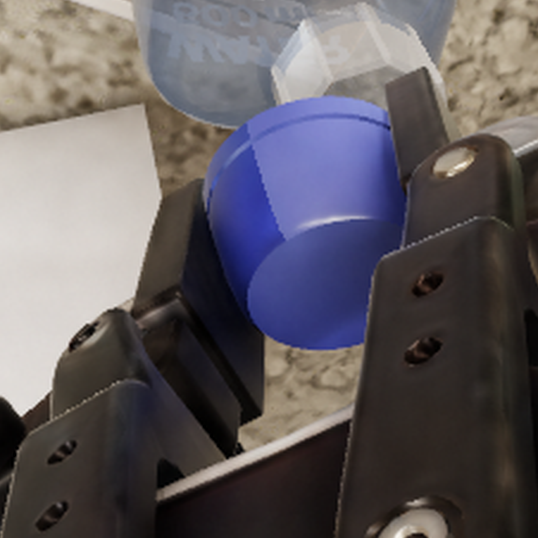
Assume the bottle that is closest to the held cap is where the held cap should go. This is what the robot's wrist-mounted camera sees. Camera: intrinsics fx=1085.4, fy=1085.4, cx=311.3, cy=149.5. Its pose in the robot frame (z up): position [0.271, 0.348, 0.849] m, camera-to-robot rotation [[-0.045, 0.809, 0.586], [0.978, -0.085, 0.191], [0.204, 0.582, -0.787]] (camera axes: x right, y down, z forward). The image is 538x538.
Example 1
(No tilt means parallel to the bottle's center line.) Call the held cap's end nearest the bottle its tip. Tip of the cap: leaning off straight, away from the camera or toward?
Toward
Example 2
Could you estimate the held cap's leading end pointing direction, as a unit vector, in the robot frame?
[-0.08, 0.01, -1.00]
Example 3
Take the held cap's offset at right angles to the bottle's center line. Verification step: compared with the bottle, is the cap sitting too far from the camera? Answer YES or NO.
NO
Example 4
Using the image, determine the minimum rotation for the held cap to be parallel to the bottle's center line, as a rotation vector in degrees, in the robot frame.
[-1, -4, 0]
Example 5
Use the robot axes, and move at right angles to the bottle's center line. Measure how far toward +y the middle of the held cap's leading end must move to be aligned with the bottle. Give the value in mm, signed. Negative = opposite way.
11.9
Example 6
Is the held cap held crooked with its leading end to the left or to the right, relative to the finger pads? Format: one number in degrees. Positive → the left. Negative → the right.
0
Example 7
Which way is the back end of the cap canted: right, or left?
It's canted left.
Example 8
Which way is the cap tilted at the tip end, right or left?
Right
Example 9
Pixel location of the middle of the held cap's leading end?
[311, 178]
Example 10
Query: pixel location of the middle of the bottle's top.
[372, 129]
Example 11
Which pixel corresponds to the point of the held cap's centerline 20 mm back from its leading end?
[339, 279]
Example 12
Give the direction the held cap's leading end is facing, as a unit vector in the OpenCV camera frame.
[-0.19, -0.64, 0.74]
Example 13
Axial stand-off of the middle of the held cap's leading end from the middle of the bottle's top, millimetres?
10.6 mm
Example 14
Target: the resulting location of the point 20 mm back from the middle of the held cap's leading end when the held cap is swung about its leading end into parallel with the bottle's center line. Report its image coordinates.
[342, 271]
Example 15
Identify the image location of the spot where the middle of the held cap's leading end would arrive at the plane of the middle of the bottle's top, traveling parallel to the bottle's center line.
[297, 136]
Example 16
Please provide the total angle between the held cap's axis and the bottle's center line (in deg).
5°
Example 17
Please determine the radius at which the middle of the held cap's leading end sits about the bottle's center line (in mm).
11.9 mm
